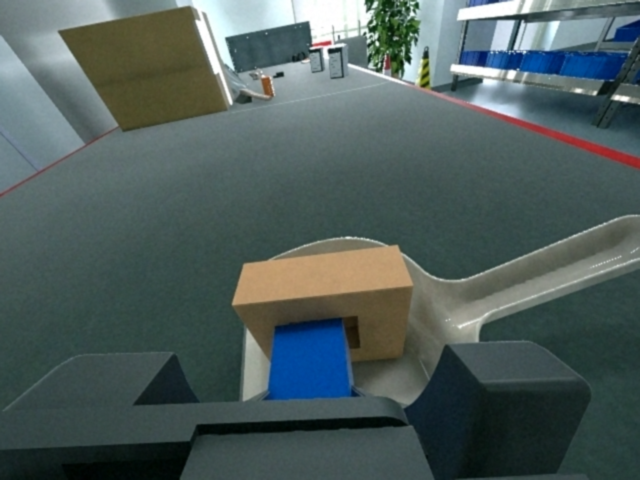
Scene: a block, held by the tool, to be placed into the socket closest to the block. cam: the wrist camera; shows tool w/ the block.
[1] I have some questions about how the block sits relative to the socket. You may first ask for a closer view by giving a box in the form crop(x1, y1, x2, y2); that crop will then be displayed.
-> crop(230, 290, 400, 460)
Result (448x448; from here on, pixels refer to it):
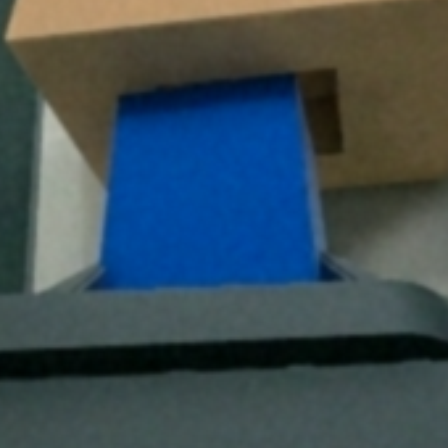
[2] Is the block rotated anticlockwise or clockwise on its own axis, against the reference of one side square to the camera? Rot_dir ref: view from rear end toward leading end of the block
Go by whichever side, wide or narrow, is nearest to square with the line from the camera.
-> anticlockwise
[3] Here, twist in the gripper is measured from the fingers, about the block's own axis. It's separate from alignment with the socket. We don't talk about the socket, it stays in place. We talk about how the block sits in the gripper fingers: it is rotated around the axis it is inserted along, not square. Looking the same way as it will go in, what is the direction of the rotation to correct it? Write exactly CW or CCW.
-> CW
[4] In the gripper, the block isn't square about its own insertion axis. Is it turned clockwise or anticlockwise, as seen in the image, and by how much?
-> anticlockwise, 12°
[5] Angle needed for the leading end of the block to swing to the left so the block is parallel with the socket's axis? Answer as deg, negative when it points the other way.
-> -1
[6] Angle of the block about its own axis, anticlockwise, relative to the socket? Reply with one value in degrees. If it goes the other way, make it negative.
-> 2
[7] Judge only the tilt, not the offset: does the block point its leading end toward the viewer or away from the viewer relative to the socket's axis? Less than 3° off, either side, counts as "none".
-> none
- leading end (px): [222, 126]
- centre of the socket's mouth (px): [255, 122]
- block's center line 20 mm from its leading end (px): [224, 205]
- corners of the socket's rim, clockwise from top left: [153, 86], [336, 67], [344, 153], [189, 167]
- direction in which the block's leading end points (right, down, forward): [-0.03, -0.65, 0.76]
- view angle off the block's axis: 63°
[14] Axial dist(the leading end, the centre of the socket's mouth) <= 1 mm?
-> yes
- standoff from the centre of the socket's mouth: 0.0008 m
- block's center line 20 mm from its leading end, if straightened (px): [223, 205]
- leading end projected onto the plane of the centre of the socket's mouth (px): [222, 123]
